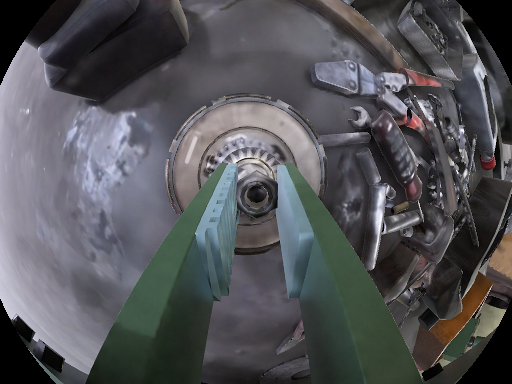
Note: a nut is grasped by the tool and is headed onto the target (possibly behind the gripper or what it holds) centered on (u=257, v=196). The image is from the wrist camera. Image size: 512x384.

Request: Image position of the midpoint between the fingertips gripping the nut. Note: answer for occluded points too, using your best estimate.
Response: (256, 190)

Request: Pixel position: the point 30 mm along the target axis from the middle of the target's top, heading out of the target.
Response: (268, 220)

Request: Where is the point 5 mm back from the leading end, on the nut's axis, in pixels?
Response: (256, 194)

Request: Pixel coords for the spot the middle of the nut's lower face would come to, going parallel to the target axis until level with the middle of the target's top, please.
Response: (256, 191)

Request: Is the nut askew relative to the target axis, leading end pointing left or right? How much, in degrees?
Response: 7° right

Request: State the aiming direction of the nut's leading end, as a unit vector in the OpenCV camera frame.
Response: [0.01, -0.21, 0.98]

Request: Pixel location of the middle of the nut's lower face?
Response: (256, 192)

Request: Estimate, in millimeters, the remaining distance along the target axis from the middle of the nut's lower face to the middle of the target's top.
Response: Can't tell exactly when looking along the axis: roughly 0 to 7 mm. A look from the side would settle it.

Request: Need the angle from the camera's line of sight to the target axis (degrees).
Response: 15

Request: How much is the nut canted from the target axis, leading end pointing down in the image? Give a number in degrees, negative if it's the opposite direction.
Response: 0

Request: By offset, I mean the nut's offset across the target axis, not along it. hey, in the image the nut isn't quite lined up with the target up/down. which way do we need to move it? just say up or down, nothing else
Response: down

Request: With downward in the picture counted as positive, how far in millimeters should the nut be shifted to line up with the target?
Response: +2 mm
